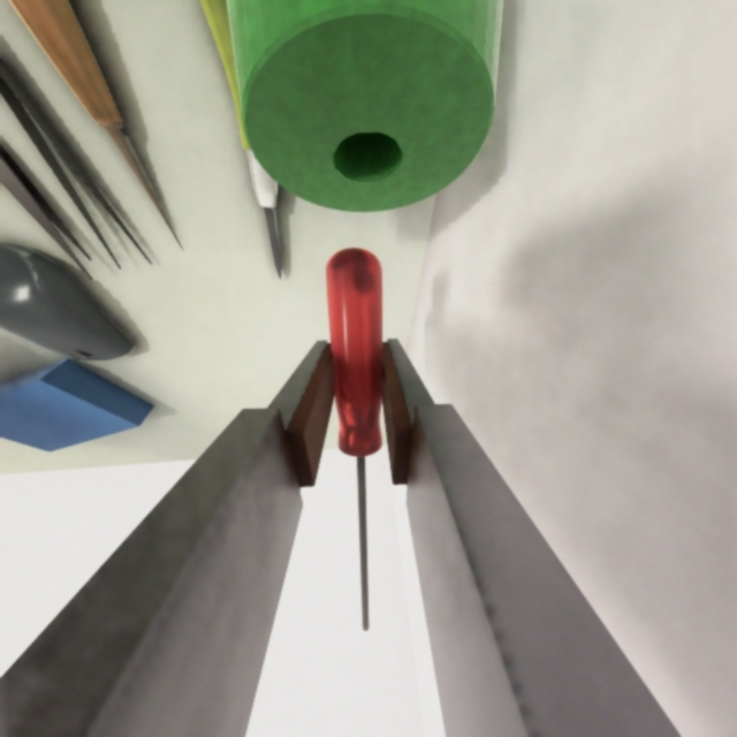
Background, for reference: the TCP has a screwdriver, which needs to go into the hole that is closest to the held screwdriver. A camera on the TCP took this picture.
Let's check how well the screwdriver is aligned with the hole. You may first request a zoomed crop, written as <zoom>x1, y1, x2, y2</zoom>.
<zoom>120, 50, 580, 510</zoom>
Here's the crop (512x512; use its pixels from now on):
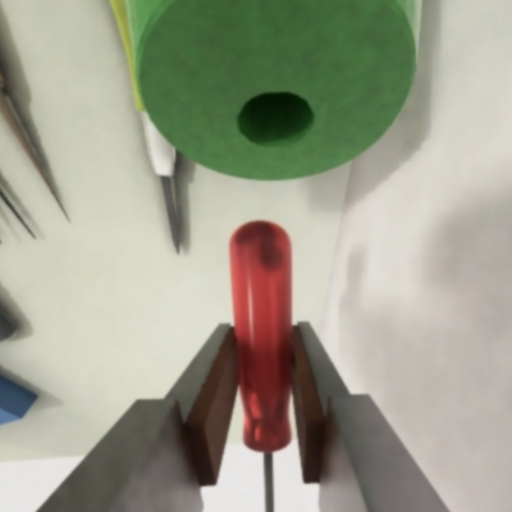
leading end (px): (259, 222)
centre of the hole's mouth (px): (275, 123)
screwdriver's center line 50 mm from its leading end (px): (265, 390)
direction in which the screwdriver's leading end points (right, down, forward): [-0.02, -0.97, -0.23]
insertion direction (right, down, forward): [-0.03, -0.97, -0.23]
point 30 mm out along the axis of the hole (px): (278, 241)
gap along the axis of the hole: 26.1 mm
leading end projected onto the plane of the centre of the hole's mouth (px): (255, 109)
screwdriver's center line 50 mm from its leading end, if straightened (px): (266, 390)
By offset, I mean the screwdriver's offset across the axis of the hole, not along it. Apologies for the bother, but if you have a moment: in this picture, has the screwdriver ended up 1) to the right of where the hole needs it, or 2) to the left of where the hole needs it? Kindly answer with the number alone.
2
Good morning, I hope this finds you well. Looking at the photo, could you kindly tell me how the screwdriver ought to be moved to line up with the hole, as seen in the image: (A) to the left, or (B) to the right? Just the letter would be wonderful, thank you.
B
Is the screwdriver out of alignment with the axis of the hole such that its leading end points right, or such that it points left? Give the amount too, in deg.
right, 0.6 degrees
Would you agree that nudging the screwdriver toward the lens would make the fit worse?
Yes
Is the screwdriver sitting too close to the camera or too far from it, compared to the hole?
Too close
